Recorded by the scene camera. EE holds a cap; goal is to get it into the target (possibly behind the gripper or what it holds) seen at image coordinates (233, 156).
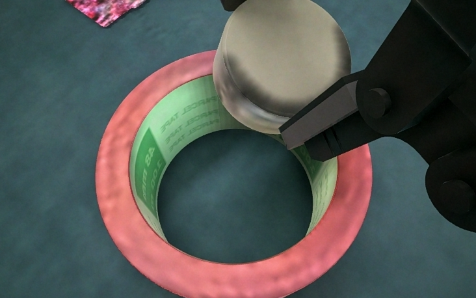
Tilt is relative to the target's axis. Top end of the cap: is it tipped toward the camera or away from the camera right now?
toward

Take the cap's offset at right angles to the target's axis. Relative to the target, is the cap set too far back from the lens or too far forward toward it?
Too far back from the lens, 22 mm.

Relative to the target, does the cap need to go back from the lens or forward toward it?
Forward toward the lens, 22 mm.

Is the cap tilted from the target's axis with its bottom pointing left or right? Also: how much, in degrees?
left, 14°

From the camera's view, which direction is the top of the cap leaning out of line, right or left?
Right

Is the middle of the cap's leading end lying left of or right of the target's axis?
right

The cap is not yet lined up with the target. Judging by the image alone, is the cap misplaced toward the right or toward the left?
Toward the right
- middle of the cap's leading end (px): (271, 77)
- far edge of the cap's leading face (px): (275, 25)
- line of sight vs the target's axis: 24°
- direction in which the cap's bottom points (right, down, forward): [-0.21, 0.21, 0.95]
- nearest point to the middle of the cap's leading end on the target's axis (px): (232, 133)
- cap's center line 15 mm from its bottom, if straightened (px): (274, 47)
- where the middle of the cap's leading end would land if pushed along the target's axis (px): (267, 105)
